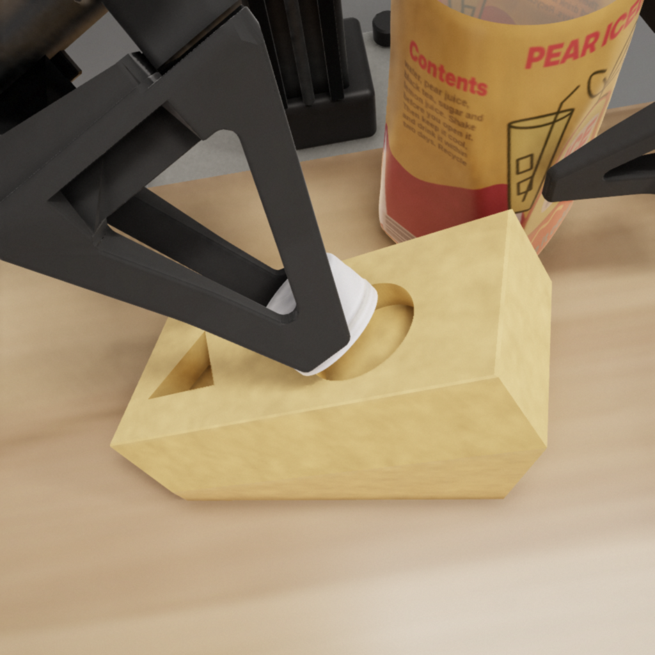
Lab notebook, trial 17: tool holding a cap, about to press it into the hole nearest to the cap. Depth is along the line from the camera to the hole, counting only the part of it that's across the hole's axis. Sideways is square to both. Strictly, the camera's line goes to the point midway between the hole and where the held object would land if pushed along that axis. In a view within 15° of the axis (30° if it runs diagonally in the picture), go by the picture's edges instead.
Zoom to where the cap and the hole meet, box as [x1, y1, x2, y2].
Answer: [200, 230, 460, 490]
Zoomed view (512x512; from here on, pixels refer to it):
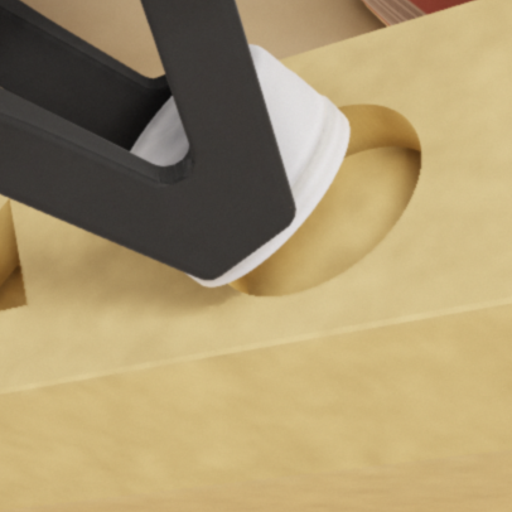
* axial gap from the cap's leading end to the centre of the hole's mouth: 7.1 mm

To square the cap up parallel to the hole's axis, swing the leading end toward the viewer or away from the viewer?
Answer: away

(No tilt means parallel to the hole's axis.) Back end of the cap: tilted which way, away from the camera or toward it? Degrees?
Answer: Away from the camera, 15°
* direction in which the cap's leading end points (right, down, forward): [0.71, 0.61, 0.34]
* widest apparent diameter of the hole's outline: 244 px
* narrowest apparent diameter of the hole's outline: 147 px
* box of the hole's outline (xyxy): [210, 104, 420, 296]
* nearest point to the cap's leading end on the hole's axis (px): (286, 164)
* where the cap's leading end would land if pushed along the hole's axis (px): (296, 229)
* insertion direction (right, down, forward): [0.53, 0.62, 0.58]
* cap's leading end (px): (269, 197)

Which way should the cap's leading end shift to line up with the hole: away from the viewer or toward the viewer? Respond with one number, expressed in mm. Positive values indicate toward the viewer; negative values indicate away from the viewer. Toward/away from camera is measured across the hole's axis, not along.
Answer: -3.3

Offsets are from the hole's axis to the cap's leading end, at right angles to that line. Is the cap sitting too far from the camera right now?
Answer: No

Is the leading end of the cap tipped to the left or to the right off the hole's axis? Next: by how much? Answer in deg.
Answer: right, 8 deg

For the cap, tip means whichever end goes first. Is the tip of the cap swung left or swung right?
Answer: It's swung right.
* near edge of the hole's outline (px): (364, 256)
